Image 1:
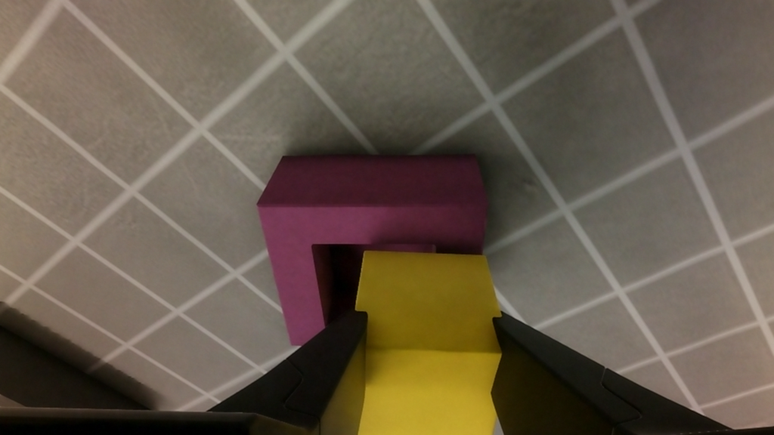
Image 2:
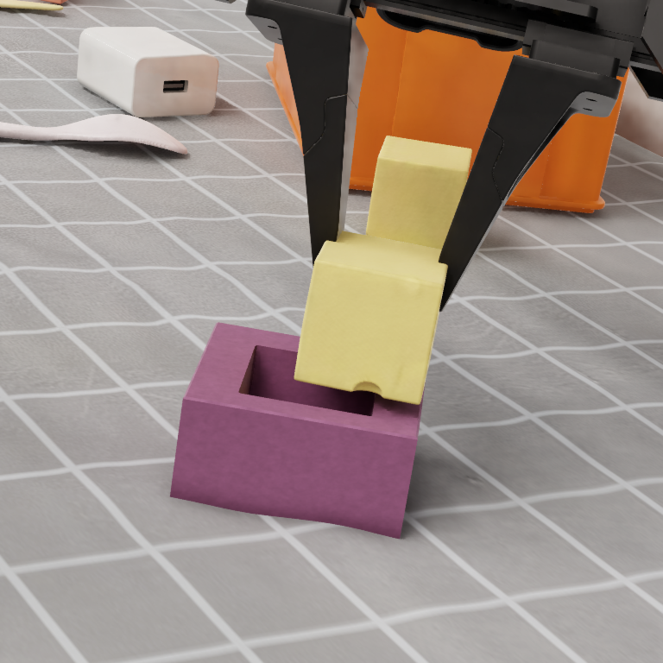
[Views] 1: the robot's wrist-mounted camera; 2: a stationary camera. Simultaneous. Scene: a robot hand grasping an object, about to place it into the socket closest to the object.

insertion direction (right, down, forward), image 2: [-0.15, 0.92, 0.35]
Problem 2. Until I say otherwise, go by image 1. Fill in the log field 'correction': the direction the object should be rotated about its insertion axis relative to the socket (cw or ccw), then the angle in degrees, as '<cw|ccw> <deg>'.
ccw 3
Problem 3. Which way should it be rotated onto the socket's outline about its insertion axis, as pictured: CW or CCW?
CCW
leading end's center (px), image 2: x=363, y=374
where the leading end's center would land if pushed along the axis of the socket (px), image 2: x=361, y=387
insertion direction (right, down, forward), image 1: [0.05, -0.57, 0.82]
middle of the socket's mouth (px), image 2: x=311, y=379
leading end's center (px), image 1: x=422, y=299
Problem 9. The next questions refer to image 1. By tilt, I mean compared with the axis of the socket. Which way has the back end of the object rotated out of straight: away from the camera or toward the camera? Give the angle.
Toward the camera, 4°
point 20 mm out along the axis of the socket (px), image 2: x=322, y=312
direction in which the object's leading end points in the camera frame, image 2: [-0.16, 0.94, 0.29]
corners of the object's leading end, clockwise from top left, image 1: x=364, y=249, x=487, y=254, x=472, y=343, x=364, y=338
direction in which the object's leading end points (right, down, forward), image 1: [0.04, -0.51, 0.86]
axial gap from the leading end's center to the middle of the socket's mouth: 0.39 cm
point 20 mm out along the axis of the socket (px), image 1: x=371, y=343
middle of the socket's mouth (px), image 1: x=376, y=291
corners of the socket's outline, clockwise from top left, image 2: x=255, y=344, x=381, y=366, x=371, y=416, x=237, y=393
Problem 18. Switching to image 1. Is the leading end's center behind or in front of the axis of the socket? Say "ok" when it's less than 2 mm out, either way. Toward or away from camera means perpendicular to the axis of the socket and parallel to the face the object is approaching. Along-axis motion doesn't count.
ok
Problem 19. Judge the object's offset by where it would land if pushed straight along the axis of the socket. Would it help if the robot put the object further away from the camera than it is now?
Yes
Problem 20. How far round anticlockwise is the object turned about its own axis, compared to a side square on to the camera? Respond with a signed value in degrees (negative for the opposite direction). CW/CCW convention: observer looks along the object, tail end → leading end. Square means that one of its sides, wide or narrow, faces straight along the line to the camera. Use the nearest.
-5
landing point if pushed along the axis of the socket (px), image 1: x=421, y=290
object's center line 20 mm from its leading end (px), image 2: x=376, y=305
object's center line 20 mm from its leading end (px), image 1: x=424, y=351
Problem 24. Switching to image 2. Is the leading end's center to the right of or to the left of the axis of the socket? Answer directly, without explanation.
right
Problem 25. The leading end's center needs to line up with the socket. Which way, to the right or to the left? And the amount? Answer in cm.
1.39 cm left
